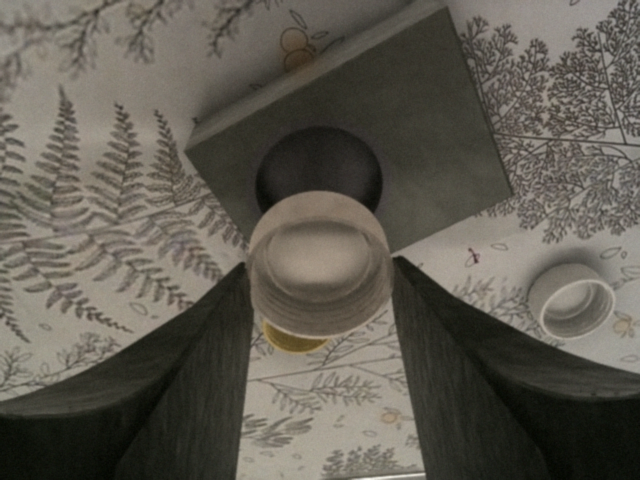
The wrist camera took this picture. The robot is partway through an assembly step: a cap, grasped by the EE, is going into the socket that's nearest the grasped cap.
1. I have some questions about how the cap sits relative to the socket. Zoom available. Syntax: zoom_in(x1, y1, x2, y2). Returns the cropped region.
zoom_in(180, 40, 490, 350)
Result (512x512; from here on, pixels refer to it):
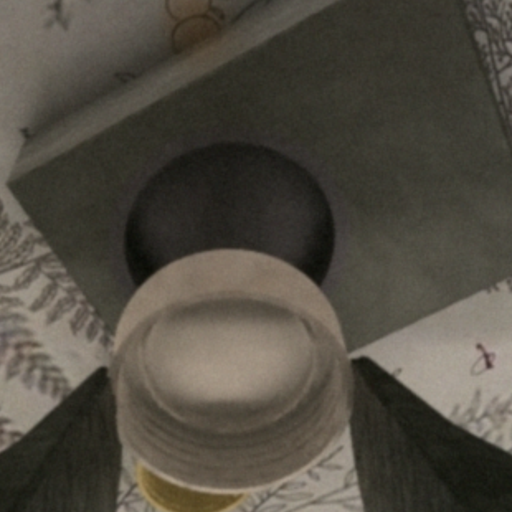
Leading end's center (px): [228, 346]
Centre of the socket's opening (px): [230, 245]
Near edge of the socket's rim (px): [214, 143]
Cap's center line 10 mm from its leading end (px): [229, 377]
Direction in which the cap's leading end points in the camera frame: [-0.02, -0.52, 0.86]
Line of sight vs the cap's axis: 32°
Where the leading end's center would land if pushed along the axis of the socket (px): [220, 292]
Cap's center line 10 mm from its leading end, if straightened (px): [232, 377]
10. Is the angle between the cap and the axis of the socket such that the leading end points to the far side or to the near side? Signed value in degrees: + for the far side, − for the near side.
0
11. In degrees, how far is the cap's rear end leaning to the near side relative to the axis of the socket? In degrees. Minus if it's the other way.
0
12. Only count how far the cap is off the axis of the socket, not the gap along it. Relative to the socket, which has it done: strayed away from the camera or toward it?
away
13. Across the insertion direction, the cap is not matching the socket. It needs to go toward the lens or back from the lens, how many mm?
Toward the lens, 10 mm.
